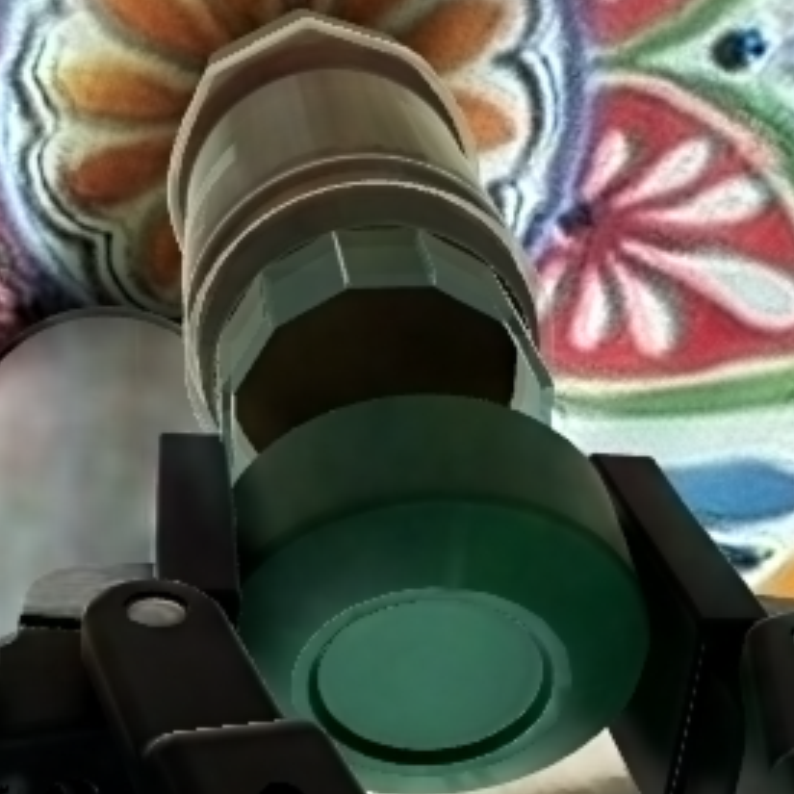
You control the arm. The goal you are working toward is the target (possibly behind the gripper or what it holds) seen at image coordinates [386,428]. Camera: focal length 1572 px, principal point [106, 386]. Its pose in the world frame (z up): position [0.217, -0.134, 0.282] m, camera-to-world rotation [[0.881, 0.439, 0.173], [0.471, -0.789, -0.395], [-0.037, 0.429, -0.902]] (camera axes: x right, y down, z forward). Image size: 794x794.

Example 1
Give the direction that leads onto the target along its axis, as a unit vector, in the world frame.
[0.00, 0.00, -1.00]

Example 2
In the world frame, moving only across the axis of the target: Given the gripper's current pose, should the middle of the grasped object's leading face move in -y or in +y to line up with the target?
+y

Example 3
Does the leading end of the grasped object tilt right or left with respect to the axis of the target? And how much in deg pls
5° right

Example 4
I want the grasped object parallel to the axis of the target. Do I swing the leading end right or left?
Left

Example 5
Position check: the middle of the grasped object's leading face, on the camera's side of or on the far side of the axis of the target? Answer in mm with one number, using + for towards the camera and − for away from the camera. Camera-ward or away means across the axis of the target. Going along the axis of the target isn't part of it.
-10

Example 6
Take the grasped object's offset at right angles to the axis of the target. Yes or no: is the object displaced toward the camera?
No

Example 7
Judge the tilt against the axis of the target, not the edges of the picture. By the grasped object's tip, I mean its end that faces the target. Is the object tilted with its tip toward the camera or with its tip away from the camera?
It's tilted 11° with its tip toward the camera.

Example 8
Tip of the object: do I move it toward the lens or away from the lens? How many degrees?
Away from the lens, 11°

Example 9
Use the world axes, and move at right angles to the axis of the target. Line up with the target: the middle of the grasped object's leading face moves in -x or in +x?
-x

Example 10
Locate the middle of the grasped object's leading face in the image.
[411, 548]

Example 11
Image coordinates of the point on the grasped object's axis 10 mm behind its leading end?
[420, 619]

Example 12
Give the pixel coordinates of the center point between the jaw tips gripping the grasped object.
[388, 519]

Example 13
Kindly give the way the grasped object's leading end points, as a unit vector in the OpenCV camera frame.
[0.06, -0.61, 0.79]

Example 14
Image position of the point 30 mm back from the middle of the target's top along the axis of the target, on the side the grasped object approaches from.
[429, 587]

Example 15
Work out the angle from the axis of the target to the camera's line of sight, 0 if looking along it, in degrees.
28

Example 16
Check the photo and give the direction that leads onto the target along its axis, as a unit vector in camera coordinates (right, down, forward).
[0.04, -0.43, 0.90]

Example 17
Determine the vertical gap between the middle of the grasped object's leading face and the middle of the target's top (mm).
7

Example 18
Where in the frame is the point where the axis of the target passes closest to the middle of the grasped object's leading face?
[395, 461]

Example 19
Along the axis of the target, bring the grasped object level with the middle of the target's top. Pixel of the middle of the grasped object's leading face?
[401, 513]
